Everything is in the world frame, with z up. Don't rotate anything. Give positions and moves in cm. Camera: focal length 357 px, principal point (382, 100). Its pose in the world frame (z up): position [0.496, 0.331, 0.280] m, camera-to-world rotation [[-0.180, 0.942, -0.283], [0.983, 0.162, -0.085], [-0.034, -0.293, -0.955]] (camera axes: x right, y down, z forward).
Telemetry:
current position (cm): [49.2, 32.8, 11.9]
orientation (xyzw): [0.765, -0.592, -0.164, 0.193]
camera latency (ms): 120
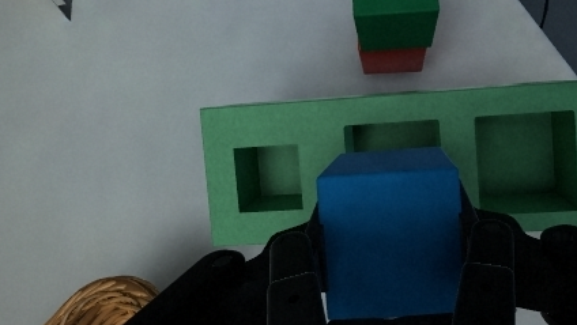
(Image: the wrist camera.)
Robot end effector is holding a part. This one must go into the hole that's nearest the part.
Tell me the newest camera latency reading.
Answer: 120 ms

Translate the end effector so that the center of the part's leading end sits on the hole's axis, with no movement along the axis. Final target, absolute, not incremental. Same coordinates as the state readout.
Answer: [48.2, 32.6, 12.3]
